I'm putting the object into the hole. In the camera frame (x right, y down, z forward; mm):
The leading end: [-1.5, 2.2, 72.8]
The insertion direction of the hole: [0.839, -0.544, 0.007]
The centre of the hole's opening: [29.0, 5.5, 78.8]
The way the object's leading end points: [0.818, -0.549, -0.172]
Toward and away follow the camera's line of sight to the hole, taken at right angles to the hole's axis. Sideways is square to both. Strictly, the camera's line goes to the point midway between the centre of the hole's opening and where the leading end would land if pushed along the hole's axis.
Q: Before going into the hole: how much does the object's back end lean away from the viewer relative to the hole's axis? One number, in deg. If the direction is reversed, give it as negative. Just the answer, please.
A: 10

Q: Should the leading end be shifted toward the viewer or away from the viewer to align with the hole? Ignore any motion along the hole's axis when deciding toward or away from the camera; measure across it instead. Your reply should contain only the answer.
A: Away

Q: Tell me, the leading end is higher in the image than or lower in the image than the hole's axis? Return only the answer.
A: Higher
